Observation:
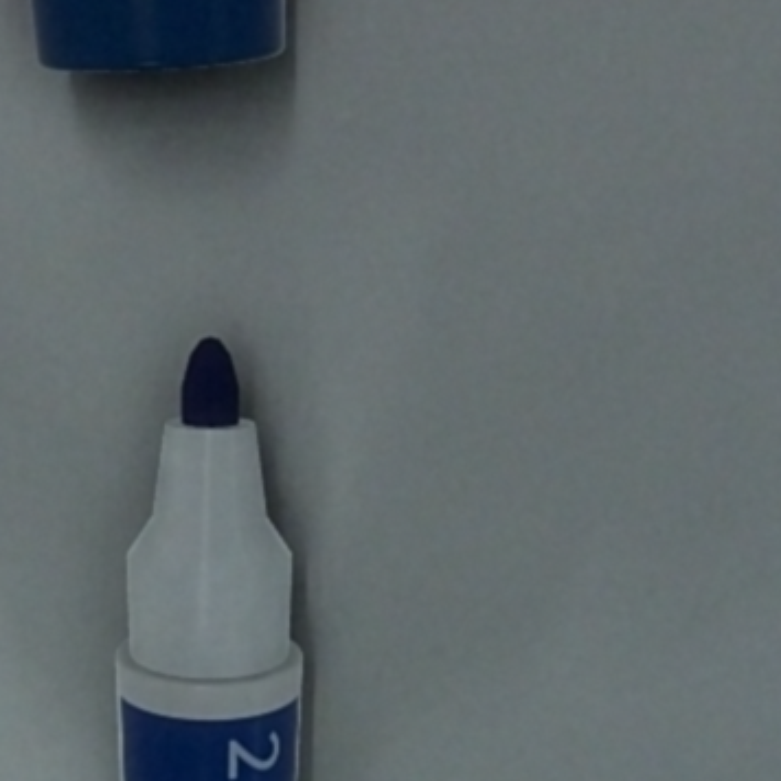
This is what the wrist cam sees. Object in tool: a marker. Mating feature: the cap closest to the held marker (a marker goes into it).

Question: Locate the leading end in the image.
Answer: (210, 336)

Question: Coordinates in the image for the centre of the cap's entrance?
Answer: (161, 59)

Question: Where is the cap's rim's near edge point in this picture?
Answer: (160, 69)

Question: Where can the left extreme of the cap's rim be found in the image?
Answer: (56, 65)

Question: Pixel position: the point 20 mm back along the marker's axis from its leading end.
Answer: (209, 603)

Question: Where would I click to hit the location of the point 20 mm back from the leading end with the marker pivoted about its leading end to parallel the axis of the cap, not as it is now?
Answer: (222, 587)

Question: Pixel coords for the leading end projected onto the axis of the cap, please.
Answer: (178, 327)

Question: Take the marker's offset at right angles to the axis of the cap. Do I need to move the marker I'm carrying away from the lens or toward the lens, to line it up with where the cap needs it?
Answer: I need to move it away from the lens.

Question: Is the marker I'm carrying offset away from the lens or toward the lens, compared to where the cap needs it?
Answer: It's offset toward the lens.

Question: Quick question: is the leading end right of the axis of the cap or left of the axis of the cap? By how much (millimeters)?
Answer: 2.3 mm right

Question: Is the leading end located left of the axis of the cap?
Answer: no

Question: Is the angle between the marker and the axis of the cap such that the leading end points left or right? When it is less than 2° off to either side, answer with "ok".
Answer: right

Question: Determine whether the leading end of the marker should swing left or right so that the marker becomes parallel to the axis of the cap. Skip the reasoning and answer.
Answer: left

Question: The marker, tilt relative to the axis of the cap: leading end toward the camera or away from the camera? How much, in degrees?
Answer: 10° away

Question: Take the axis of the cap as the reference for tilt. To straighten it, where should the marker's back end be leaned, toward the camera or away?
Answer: It should be leaned away from the camera.
